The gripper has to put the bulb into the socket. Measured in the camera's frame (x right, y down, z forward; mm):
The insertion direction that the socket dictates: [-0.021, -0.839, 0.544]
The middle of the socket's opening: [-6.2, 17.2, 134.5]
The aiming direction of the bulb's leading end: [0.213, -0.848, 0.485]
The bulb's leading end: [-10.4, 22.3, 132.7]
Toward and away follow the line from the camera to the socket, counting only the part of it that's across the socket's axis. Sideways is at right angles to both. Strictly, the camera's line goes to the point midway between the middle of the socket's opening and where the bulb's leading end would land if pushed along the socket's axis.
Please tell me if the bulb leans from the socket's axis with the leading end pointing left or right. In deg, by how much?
right, 13°

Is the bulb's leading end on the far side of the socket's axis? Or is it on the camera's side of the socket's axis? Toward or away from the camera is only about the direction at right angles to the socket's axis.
far side

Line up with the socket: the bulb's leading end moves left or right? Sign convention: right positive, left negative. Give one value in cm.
0.42

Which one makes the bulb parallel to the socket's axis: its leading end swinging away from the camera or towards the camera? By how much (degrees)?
away, 4°
